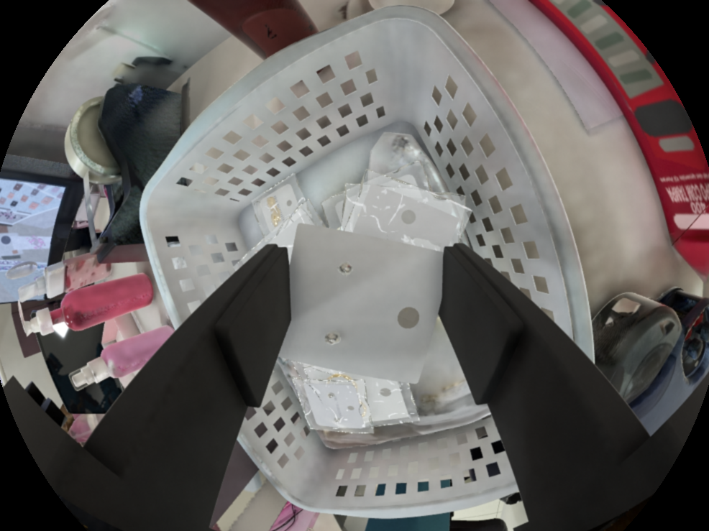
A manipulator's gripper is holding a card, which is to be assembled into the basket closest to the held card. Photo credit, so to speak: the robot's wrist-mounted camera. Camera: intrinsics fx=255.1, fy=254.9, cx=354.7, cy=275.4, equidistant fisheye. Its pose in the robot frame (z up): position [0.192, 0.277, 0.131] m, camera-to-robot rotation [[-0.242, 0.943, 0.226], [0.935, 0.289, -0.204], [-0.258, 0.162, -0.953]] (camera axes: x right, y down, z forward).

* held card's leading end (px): (360, 308)
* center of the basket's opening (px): (333, 344)
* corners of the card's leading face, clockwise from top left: (298, 222), (450, 254), (417, 383), (276, 355)
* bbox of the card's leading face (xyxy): [276, 222, 450, 383]
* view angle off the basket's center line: 32 deg
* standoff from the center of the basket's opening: 12.0 mm
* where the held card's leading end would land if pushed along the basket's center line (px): (369, 298)
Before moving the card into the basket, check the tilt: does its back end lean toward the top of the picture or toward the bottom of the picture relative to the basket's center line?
up
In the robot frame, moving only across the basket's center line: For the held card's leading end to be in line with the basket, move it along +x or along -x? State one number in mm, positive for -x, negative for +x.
-22.0
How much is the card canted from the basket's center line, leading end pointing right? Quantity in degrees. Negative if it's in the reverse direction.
-13
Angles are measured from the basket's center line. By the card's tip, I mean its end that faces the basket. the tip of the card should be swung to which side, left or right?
right
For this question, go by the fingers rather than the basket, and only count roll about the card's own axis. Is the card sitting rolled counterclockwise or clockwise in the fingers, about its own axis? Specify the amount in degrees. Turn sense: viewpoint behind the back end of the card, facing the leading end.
clockwise, 12 deg
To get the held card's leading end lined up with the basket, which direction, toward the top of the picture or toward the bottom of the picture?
down
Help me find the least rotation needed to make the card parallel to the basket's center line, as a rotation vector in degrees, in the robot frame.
[11, 8, 0]
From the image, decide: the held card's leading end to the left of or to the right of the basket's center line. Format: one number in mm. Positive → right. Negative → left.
13.5
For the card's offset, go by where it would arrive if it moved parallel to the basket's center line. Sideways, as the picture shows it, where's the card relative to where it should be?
Too far right
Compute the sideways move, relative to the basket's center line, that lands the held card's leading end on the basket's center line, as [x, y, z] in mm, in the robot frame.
[22.0, -8.2, 0.0]
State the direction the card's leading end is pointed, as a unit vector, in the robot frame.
[0.14, -0.20, -0.97]
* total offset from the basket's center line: 23.5 mm
